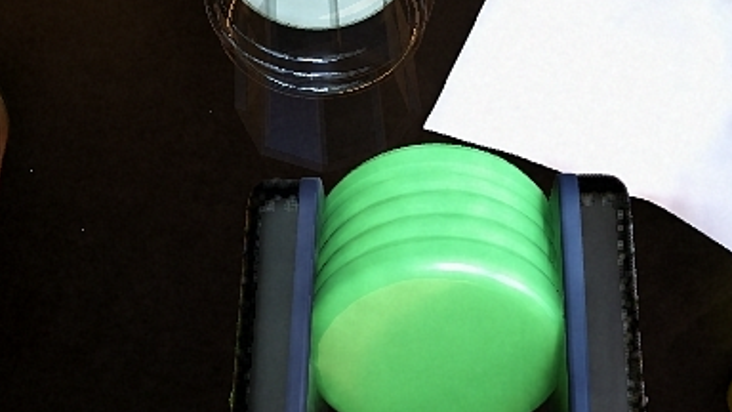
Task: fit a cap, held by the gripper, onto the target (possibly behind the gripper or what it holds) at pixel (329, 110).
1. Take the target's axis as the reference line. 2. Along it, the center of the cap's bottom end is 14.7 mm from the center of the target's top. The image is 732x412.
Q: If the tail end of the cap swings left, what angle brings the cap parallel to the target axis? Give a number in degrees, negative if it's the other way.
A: -6
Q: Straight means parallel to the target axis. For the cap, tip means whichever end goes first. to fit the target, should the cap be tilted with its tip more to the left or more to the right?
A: left
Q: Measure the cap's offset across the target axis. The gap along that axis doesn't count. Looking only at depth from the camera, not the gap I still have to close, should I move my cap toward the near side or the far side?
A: Toward the near side.
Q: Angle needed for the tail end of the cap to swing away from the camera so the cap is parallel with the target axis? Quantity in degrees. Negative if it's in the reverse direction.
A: 8
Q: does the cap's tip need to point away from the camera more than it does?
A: no
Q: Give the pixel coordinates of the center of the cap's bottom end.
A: (436, 233)
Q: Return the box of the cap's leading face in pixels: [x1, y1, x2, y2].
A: [314, 138, 557, 316]
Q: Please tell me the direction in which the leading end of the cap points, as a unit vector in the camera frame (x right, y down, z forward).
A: [-0.03, -0.60, 0.80]
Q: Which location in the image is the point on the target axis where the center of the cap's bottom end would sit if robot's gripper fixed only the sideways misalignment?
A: (336, 211)
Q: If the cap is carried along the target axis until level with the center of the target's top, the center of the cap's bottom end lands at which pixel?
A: (421, 133)
